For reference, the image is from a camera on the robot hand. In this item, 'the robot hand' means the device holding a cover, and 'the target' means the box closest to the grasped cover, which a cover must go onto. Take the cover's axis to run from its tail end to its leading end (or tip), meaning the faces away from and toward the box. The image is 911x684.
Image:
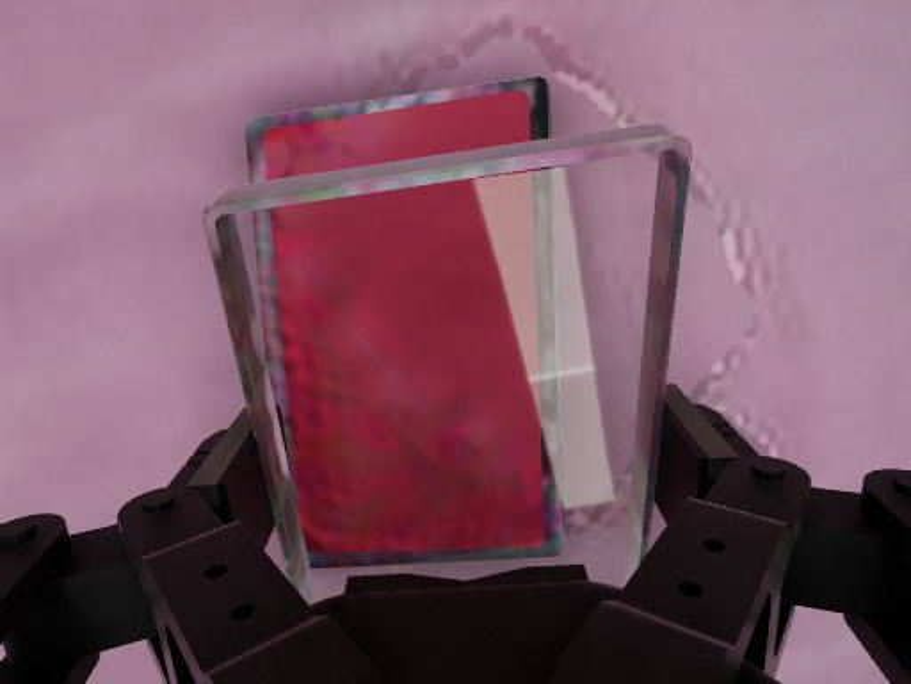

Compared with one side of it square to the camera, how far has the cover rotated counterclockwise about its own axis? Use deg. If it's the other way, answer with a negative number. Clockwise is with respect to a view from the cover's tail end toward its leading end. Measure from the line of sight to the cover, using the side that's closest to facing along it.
1

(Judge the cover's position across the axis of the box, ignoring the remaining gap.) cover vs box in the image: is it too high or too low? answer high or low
low

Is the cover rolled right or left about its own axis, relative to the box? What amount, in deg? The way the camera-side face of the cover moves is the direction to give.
0 deg

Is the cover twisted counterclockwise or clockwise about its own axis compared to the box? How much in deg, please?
0 deg

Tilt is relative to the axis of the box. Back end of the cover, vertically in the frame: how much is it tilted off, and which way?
19°, down

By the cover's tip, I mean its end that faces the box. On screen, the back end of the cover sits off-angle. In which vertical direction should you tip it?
Up
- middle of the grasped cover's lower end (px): (458,443)
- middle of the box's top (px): (408,339)
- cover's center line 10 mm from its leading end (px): (460,474)
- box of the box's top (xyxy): [233, 77, 564, 573]
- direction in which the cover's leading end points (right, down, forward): [-0.02, -0.47, 0.88]

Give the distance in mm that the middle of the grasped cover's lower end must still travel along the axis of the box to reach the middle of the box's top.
Can't tell exactly from nearly end-on: roughly 14 to 32 mm. A look from the side would settle it.
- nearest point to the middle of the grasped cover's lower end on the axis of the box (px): (398,361)
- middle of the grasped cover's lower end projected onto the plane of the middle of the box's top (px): (458,408)
